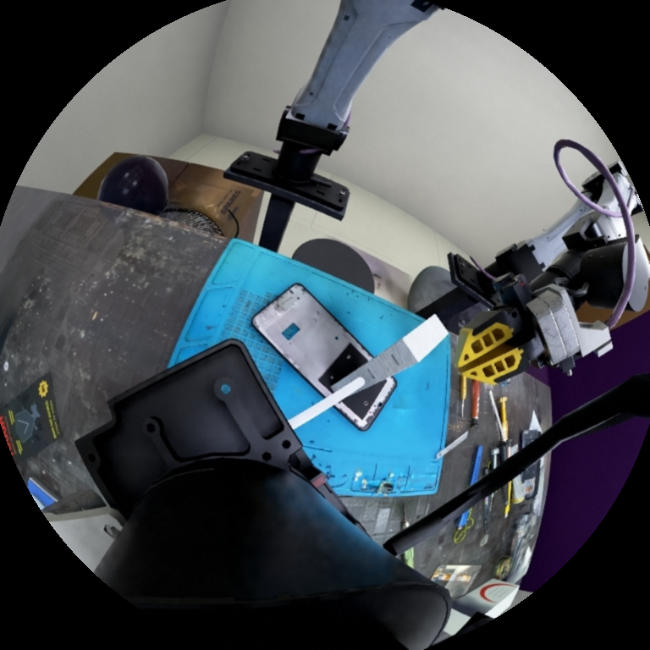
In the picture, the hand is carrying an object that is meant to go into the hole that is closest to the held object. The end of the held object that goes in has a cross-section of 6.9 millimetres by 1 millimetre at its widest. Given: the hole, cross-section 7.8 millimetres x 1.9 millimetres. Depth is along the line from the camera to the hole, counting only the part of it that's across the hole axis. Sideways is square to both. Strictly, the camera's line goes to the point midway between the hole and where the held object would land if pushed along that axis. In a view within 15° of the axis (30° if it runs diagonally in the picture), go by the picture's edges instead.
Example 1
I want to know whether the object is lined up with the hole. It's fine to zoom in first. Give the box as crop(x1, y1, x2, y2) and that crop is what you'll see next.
crop(300, 330, 400, 430)
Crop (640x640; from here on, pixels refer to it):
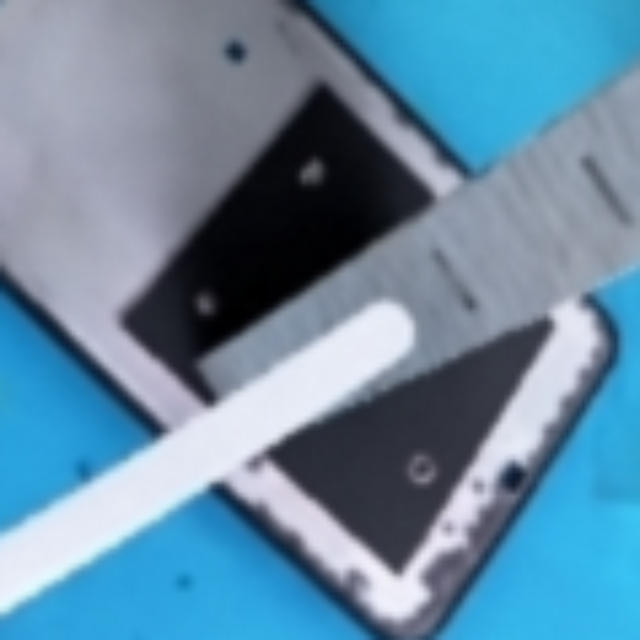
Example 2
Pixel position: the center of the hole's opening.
[454, 280]
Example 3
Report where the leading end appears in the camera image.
[407, 316]
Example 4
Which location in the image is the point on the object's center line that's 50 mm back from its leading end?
[24, 560]
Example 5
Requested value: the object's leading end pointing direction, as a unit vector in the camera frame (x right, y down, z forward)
[0.83, -0.44, 0.34]
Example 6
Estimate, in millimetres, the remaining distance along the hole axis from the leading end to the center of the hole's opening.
5.6 mm
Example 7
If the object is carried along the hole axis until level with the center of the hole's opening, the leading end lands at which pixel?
[442, 291]
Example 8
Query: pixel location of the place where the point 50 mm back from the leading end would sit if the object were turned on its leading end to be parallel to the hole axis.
[43, 566]
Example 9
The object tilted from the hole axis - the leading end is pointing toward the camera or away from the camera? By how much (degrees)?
toward, 10 degrees
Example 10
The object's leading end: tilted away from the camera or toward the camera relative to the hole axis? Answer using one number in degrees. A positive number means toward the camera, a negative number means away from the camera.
+10
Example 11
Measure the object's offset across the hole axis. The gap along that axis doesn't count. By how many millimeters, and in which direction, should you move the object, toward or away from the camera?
3.4 mm toward the camera
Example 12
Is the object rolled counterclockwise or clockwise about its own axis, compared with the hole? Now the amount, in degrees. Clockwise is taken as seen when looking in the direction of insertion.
Can't tell exactly from this view: somewhere between 23 degrees clockwise and 15 degrees counterclockwise. I'd look again from closer, or from another side.
